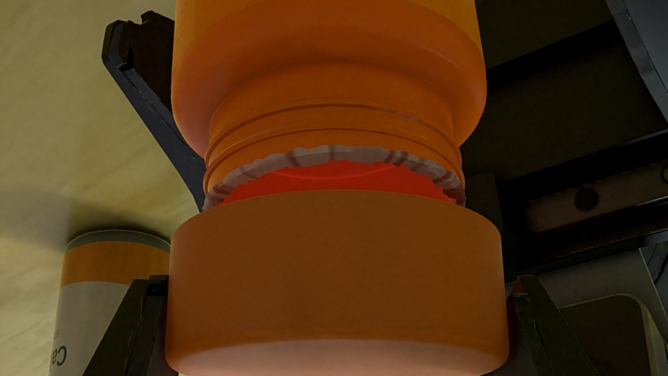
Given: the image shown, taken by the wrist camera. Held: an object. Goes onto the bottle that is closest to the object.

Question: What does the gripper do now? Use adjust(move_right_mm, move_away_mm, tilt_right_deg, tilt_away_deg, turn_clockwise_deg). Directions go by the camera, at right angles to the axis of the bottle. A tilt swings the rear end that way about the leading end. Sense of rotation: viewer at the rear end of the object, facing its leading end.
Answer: adjust(0.3, -3.3, 2, -6, 0)
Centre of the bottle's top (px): (336, 217)
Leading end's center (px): (335, 247)
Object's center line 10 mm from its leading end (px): (336, 311)
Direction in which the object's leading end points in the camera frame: [-0.01, -0.93, 0.37]
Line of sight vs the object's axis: 73°
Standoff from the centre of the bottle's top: 4 mm
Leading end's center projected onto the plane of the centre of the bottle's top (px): (334, 226)
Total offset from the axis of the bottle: 3 mm
